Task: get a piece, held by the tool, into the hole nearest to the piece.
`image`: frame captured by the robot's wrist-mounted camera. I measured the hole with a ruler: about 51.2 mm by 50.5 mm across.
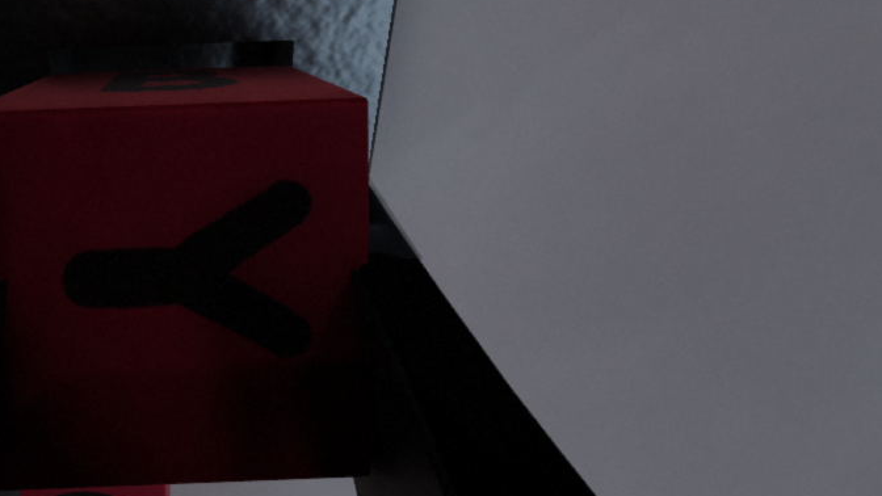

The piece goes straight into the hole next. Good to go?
No. Swing the piece's back end 26° away from the camera, pivoting on its leading end. Shift the piece 2.5 mm towards the camera. Then push it straight in.
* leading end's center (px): x=175, y=185
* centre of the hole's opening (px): x=175, y=142
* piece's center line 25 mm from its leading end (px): x=174, y=227
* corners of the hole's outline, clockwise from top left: x=46, y=50, x=294, y=39, x=282, y=219, x=78, y=227
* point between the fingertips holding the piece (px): x=171, y=148
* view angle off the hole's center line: 38°
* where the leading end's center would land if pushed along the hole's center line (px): x=175, y=151
